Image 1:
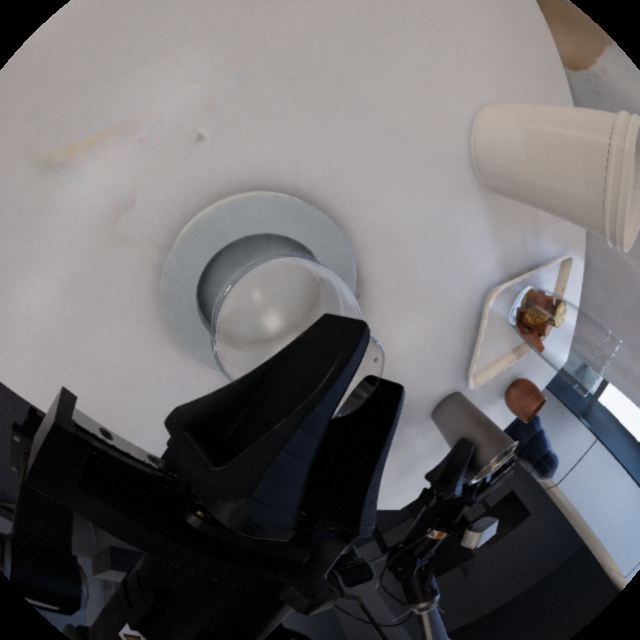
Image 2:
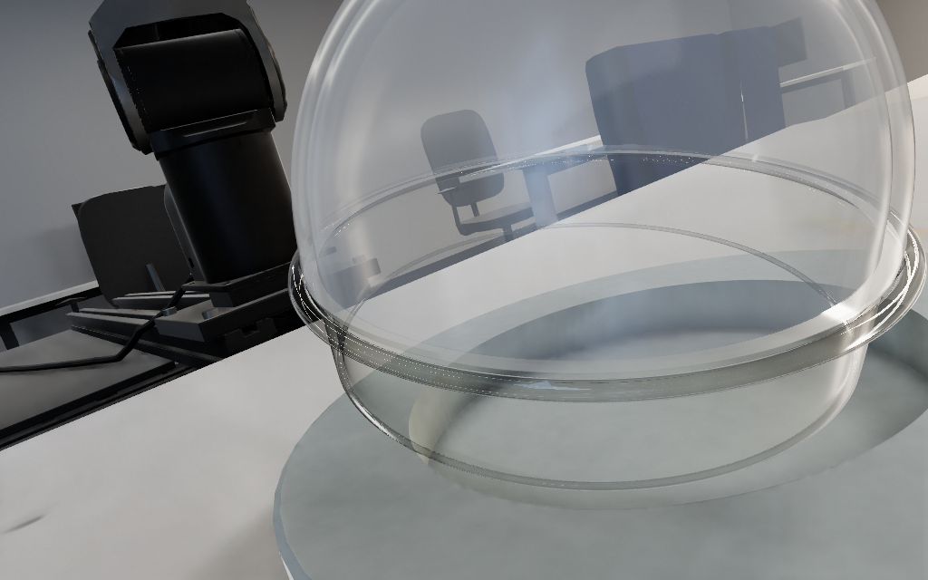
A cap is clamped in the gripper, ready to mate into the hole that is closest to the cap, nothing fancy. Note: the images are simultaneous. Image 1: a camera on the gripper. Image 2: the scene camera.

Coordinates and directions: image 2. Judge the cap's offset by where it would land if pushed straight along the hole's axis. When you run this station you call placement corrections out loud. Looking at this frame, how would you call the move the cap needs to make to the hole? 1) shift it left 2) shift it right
2

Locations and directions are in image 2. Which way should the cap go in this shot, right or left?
It should go right.

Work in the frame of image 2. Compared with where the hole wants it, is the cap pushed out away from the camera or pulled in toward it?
Pulled in

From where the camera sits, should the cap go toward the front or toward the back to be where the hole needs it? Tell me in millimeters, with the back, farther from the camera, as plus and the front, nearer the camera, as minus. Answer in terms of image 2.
+5.8 mm

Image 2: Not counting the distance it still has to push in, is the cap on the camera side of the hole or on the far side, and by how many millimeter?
On the camera side, 5.8 mm.

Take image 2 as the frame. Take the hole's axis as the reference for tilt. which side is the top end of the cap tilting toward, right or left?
right

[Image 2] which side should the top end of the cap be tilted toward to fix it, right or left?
left

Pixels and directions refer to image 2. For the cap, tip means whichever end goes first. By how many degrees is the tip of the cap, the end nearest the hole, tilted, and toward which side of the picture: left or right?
11.2° to the left

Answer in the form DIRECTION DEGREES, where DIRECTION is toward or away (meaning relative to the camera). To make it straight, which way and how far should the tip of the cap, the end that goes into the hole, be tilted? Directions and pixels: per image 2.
toward 12.7

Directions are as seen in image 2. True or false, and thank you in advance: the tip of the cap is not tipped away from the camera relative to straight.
False

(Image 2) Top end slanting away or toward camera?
toward
